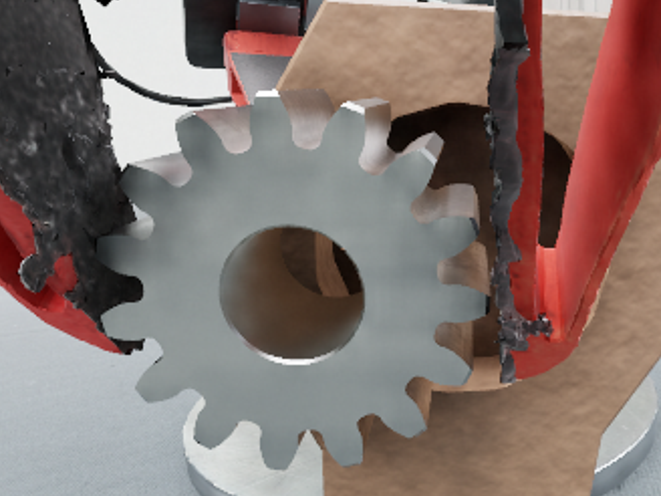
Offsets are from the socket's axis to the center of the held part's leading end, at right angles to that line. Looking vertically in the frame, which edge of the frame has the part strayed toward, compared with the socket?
The top edge
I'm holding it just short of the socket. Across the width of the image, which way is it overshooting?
To the left.
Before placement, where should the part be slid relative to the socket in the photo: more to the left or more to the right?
It should be slid more to the right.
